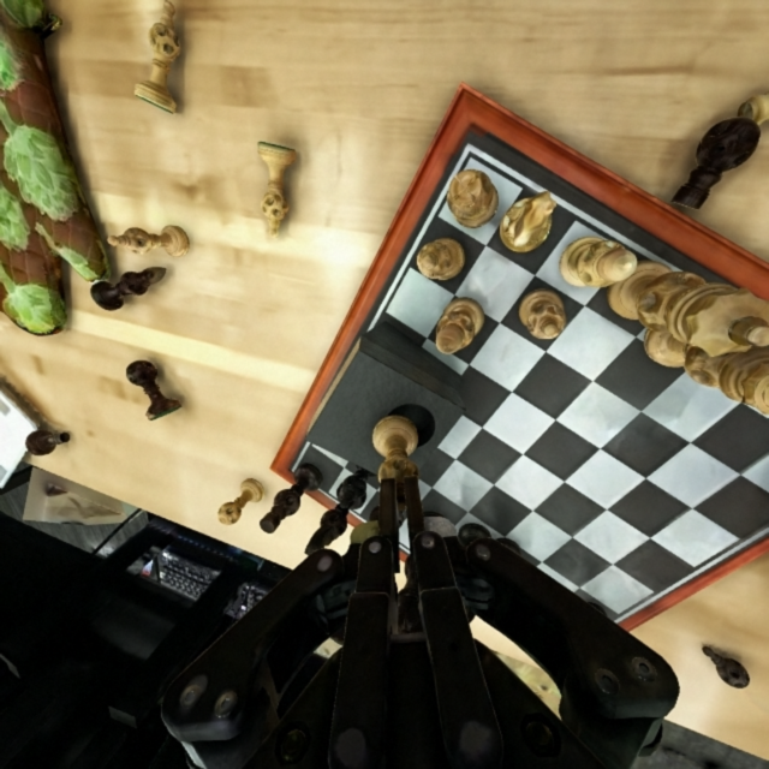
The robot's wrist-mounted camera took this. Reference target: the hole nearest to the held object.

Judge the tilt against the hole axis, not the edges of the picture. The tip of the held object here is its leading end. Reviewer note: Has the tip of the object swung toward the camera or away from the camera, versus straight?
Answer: The tip has swung 2° away from the camera.

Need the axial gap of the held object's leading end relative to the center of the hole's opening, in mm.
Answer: 6.6

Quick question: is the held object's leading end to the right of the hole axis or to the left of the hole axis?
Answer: left

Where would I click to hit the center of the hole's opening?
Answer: [409, 427]

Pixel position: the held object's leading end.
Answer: [395, 434]

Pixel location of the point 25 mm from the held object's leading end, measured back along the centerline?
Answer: [396, 455]

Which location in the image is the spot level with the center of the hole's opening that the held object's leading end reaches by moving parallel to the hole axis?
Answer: [394, 429]

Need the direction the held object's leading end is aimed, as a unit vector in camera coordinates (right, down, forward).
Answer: [-0.01, -0.36, 0.93]

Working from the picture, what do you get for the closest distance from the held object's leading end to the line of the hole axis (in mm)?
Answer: 9.8
